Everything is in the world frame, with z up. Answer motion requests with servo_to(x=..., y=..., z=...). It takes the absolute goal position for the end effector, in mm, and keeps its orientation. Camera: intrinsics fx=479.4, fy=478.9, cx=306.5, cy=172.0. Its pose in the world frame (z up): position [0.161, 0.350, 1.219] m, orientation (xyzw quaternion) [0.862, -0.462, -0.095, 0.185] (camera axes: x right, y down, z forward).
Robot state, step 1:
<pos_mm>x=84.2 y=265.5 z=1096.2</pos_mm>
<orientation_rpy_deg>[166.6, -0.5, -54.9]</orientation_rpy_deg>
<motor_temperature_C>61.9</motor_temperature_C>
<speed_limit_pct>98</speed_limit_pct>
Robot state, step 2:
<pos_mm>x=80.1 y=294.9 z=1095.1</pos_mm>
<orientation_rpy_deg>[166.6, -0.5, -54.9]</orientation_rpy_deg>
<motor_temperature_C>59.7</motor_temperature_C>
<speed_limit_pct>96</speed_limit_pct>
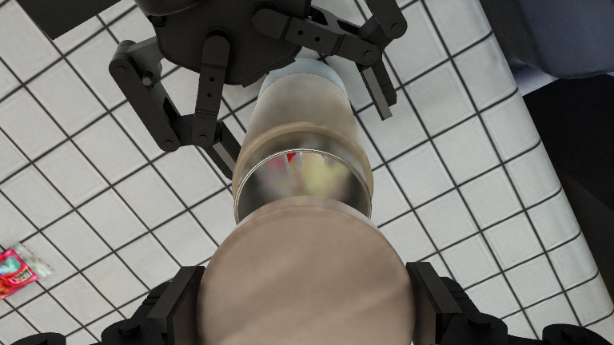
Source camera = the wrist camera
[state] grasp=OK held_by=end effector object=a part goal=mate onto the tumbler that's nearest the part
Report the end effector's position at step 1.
x=84.2 y=265.5 z=1096.2
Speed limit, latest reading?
96%
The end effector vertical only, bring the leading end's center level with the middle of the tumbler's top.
servo_to(x=80.1, y=294.9, z=1055.1)
